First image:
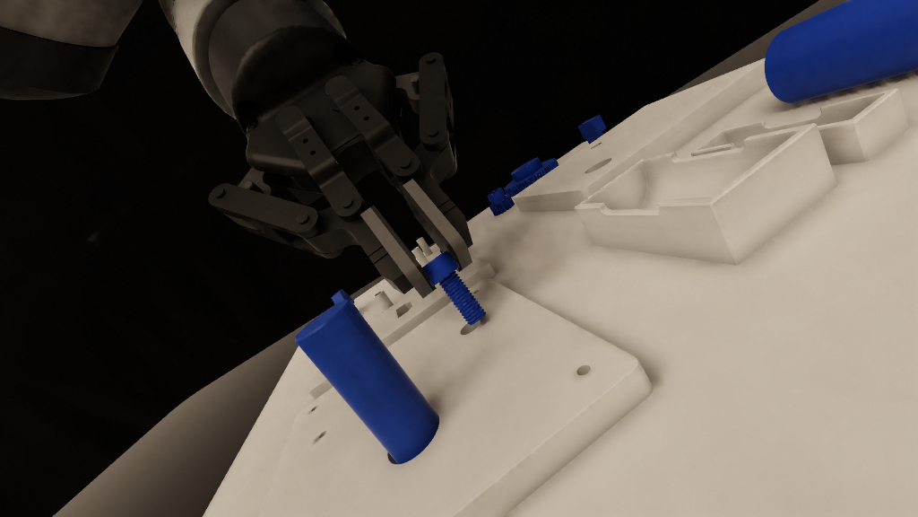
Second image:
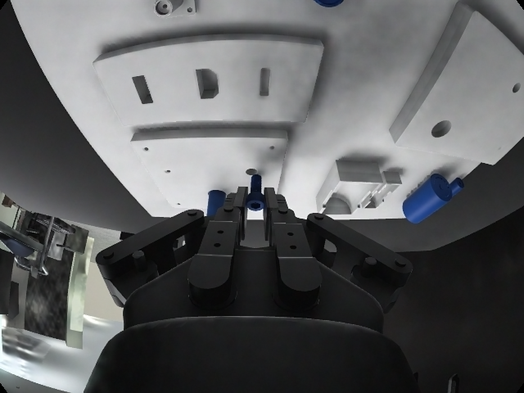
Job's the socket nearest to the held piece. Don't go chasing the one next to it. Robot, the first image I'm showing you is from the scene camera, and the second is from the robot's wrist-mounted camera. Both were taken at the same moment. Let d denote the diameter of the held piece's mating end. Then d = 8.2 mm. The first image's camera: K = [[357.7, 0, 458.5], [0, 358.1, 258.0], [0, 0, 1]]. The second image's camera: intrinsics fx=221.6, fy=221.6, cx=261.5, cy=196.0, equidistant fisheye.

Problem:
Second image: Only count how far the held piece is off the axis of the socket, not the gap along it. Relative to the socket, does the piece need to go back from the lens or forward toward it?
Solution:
Forward toward the lens, 4.1 mm.
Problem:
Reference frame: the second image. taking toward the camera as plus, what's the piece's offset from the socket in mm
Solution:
-4.1 mm
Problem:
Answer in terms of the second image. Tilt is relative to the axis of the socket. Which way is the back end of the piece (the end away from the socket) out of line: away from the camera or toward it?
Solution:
Toward it
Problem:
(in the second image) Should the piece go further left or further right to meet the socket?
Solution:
left
